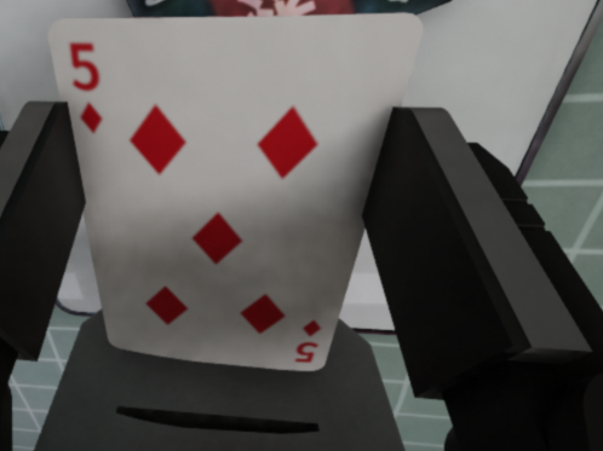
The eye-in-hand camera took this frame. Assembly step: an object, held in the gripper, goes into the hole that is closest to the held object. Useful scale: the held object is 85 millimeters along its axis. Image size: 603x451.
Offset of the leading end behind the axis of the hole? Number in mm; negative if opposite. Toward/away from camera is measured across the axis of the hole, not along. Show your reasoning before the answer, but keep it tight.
Leading end at (211, 360), hole at (213, 422)
Gap along the axis ≈ 25.1 mm
Pushed straight in, it lands at (214, 410)
Its miss has a component of 12.0 px away from the viewer
Scale that way ≈ 3.74 px/mm
Offset = 12.0 / 3.74 = 3.2 mm
Answer: 3.2
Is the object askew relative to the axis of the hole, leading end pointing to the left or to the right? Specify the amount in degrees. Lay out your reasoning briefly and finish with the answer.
Leading end at (211, 360)
50 mm back along its center line: (218, 209)
If it were straight, that would be at (203, 209)
The difference has a component of 15.1 px to the right
At about 5.22 px/mm, that's 15.1 / 5.22 = 2.9 mm
Its back end leans asin(2.9 / 50) = 3° that way, so its leading end points to the left
Answer: Left, 3 degrees
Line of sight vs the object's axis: 31 degrees
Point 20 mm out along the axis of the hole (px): (211, 383)
